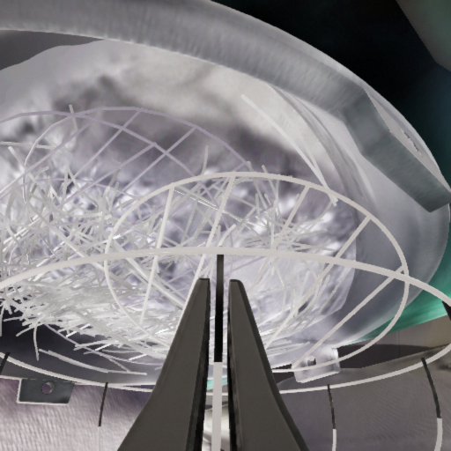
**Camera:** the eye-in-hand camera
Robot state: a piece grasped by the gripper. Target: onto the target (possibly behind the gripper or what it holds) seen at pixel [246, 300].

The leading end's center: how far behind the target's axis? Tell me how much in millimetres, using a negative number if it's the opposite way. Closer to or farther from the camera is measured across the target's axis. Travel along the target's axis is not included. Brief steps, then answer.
Leading end at (215, 355), target at (246, 300)
Gap along the axis ≈ 33.0 mm
Pushed straight on, it lands at (223, 309)
Its miss has a component of 11.6 px away from the viewer
Scale that way ≈ 0.92 px/mm
Offset = 11.6 / 0.92 = 12.6 mm
Answer: +12.6
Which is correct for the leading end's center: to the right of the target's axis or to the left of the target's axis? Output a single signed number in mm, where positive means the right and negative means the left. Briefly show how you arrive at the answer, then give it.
Leading end at (215, 355), target at (246, 300)
Gap along the axis ≈ 33.0 mm
Pushed straight on, it lands at (223, 309)
Its miss has a component of 22.3 px to the left
Scale that way ≈ 1.54 px/mm
Offset = 22.3 / 1.54 = 14.5 mm
Answer: -14.5
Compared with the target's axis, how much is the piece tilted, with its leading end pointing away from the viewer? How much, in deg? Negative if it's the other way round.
-14
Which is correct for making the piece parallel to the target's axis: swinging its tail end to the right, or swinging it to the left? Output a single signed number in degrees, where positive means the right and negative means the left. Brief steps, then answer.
Leading end at (215, 355)
30 mm back along its center line: (214, 414)
If it were straight, that would be at (207, 409)
The difference has a component of 7.5 px to the right
At about 1.89 px/mm, that's 7.5 / 1.89 = 4.0 mm
Its tail end leans asin(4.0 / 30) = 8° that way, so its leading end points to the left
Answer: -8
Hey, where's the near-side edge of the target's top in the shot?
(268, 174)
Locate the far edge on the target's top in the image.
(235, 369)
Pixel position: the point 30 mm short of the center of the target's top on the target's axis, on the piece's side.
(242, 343)
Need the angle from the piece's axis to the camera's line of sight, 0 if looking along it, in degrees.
76 degrees
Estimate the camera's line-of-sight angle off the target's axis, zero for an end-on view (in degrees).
53 degrees
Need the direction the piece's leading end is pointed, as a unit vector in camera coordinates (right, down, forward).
[0.01, -0.82, 0.58]
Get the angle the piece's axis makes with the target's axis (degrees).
16 degrees
